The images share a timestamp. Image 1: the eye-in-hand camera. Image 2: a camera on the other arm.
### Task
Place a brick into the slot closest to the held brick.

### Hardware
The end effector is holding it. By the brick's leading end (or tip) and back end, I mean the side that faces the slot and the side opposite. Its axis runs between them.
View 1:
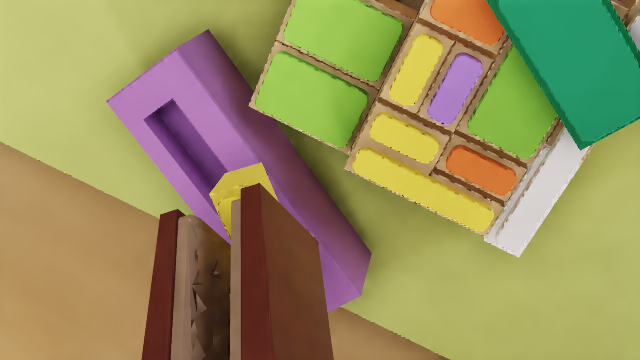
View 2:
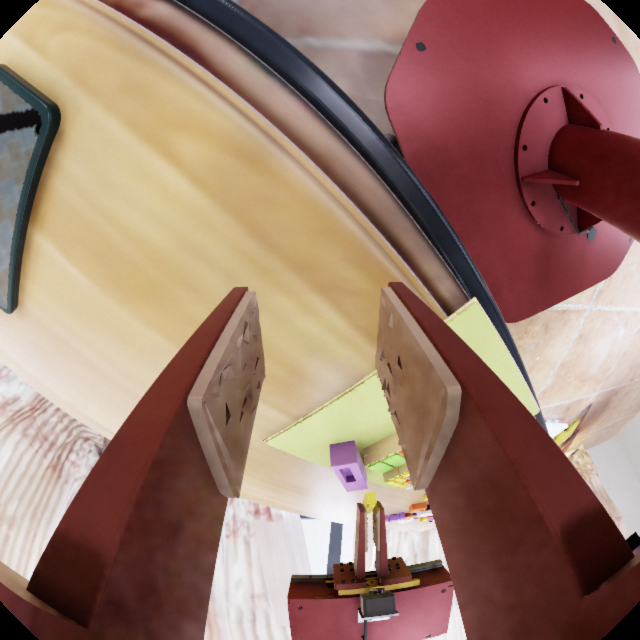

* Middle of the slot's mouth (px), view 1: (204, 169)
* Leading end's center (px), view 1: (274, 239)
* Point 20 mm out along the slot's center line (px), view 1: (169, 208)
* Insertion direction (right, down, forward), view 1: [0.19, -0.39, 0.90]
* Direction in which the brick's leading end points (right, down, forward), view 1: [0.18, -0.41, 0.90]
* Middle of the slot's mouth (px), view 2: (347, 475)
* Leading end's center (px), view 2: (368, 498)
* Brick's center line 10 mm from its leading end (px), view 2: (369, 508)
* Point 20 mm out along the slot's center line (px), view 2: (349, 497)
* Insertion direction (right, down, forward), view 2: [-0.03, -0.60, 0.80]
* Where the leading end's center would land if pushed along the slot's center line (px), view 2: (365, 479)
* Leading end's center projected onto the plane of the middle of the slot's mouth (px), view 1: (295, 201)
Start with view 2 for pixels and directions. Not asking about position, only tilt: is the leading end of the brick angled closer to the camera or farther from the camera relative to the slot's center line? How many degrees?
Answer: Closer, 1.3 degrees
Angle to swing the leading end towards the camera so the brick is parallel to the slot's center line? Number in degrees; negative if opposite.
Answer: -1.3
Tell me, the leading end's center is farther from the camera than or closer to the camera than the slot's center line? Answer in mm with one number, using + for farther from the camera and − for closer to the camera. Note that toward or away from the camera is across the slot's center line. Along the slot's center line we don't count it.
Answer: 15
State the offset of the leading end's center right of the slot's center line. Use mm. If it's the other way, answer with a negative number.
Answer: 15
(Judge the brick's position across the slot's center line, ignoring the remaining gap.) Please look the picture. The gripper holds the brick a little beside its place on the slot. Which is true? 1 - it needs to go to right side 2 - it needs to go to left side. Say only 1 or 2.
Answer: 2
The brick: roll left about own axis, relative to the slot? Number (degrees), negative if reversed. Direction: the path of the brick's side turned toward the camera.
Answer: -14.9
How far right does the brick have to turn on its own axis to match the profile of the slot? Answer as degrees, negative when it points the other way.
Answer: -14.9
